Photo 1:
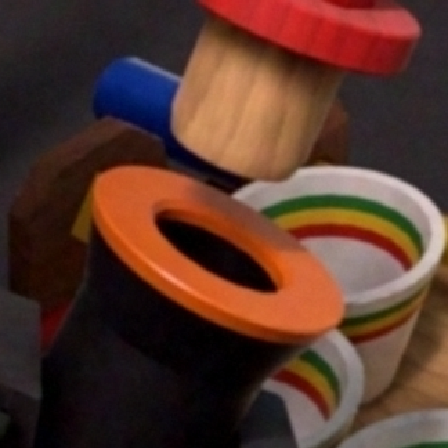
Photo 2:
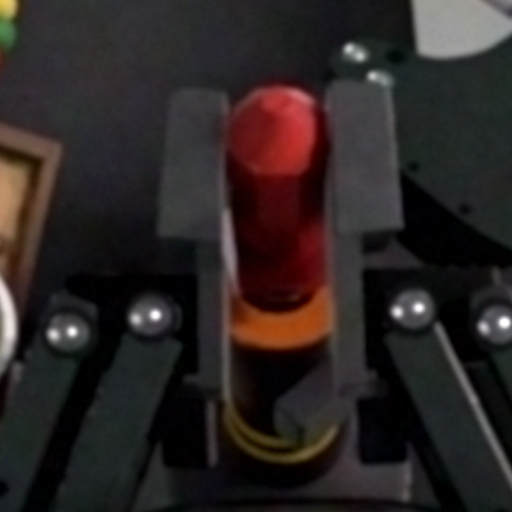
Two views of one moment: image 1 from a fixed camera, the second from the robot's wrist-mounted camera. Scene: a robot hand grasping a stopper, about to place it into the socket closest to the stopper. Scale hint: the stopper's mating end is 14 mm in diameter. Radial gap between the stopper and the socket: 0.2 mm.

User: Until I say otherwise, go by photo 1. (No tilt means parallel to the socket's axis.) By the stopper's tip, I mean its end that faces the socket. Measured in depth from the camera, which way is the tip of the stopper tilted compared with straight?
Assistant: Toward the camera
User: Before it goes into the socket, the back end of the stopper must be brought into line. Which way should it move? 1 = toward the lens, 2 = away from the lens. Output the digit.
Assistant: 1
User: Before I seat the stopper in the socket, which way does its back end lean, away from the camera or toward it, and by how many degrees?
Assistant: Away from the camera, by 2 degrees.
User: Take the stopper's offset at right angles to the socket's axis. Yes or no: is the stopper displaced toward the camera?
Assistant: No
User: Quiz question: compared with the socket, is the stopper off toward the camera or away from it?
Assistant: Away from it
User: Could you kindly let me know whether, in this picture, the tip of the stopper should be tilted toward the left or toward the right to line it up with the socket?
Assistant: The tip should be tilted toward the left.
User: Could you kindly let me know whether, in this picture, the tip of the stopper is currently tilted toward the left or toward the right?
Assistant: The tip is tilted toward the right.
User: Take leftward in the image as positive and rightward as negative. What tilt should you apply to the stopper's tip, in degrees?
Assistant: 6°
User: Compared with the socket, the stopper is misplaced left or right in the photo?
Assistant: Left
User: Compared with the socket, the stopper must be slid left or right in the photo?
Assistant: Right
